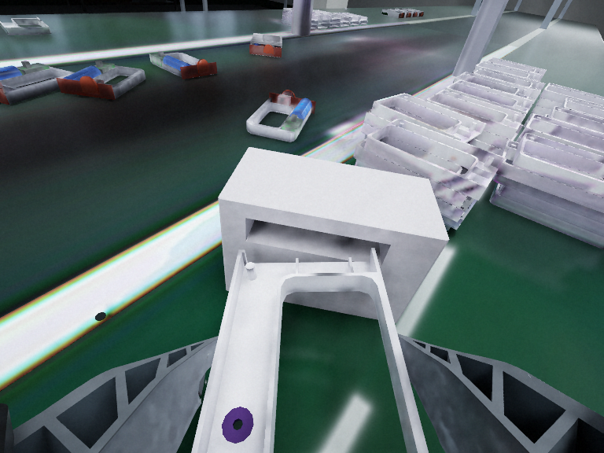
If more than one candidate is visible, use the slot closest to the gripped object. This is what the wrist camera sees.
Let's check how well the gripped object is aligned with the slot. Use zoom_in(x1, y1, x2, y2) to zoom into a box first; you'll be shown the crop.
zoom_in(110, 113, 450, 453)
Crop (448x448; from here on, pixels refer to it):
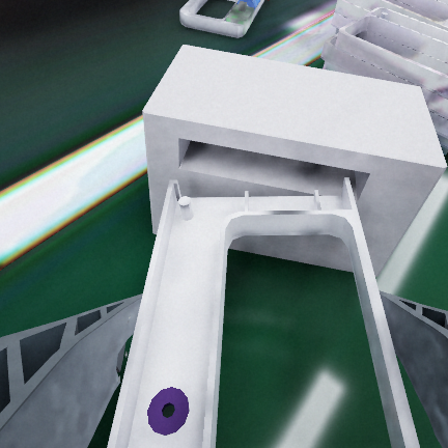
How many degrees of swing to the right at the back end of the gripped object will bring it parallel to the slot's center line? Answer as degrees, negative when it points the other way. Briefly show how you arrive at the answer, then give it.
Leading end at (259, 189)
50 mm back along its center line: (260, 324)
If it were straight, that would be at (235, 323)
The difference has a component of 25.6 px to the right
At about 3.74 px/mm, that's 25.6 / 3.74 = 6.8 mm
Its back end leans asin(6.8 / 50) = 8° that way, so its leading end points to the left
Answer: -8
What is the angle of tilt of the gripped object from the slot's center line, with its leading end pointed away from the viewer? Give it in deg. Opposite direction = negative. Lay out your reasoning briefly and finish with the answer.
Leading end at (259, 189)
50 mm back along its center line: (260, 324)
If it were straight, that would be at (235, 323)
The difference has a component of 2.1 px toward the viewer
At about 1.7 px/mm, that's 2.1 / 1.7 = 1.2 mm
Its back end leans asin(1.2 / 50) = 1° that way, so its leading end points away from the viewer
Answer: 1
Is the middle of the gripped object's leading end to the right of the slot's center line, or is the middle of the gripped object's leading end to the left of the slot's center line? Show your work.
Leading end at (259, 189), slot at (270, 171)
Gap along the axis ≈ 5.0 mm
Pushed straight in, it lands at (260, 179)
Its miss has a component of 8.3 px to the left
Scale that way ≈ 2.71 px/mm
Offset = 8.3 / 2.71 = 3.1 mm
Answer: left
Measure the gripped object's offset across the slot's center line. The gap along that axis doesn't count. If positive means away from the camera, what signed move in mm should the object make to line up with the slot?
-5.2 mm
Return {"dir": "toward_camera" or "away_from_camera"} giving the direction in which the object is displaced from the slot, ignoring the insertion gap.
{"dir": "away_from_camera"}
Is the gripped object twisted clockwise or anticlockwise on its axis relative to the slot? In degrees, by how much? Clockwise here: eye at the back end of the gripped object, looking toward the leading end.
anticlockwise, 8°
